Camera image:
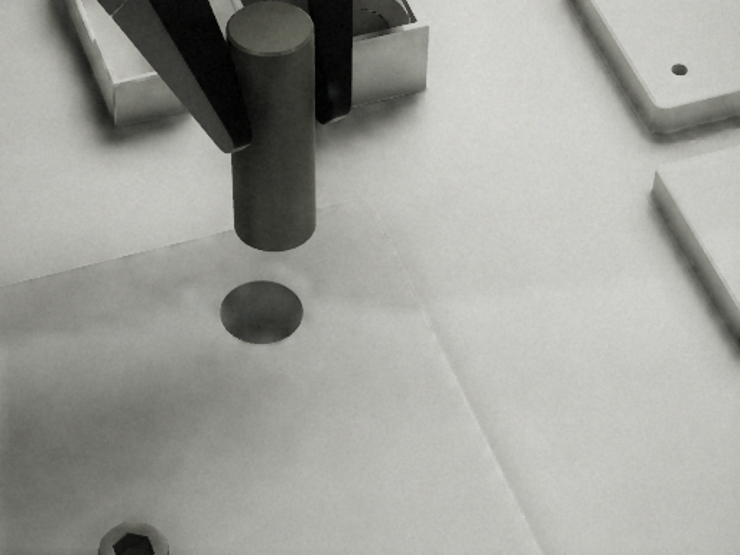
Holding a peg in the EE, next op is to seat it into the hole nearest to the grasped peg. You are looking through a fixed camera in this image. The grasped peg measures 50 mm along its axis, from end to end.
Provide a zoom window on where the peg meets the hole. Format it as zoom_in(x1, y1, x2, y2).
zoom_in(0, 0, 460, 460)
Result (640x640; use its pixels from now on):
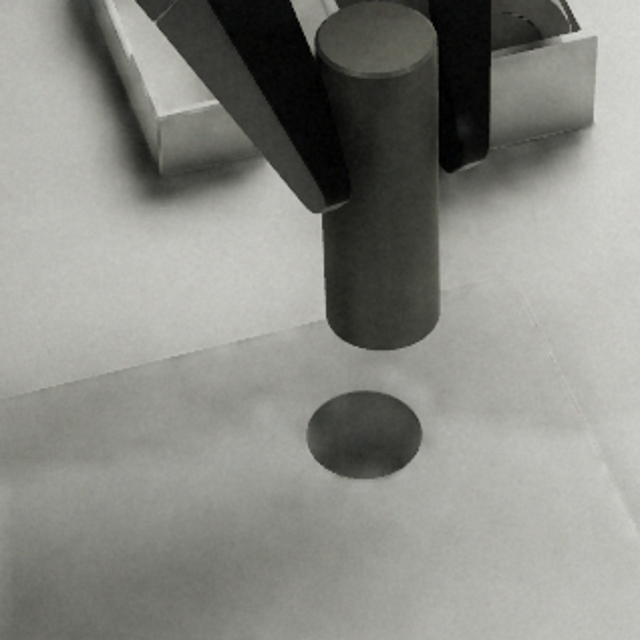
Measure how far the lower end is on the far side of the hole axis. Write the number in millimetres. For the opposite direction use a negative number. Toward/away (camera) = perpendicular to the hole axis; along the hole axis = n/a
0
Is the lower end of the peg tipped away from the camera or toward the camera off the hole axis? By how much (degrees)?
5° toward
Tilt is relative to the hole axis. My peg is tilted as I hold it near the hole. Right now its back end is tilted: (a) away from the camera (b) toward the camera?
a
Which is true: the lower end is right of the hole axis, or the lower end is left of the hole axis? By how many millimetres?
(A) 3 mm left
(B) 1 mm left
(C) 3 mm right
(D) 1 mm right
C
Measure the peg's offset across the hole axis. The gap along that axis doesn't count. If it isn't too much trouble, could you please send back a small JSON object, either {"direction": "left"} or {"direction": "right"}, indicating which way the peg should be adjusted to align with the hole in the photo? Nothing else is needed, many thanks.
{"direction": "left"}
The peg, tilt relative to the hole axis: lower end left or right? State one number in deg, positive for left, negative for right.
-1
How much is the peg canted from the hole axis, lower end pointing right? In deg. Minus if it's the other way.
1
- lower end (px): (383, 314)
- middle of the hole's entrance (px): (364, 434)
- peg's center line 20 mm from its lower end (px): (380, 206)
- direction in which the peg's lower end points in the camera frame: [-0.01, 0.72, 0.69]
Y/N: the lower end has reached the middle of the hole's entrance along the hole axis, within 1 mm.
no
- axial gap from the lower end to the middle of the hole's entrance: 26 mm
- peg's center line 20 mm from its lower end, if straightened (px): (382, 215)
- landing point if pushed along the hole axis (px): (383, 434)
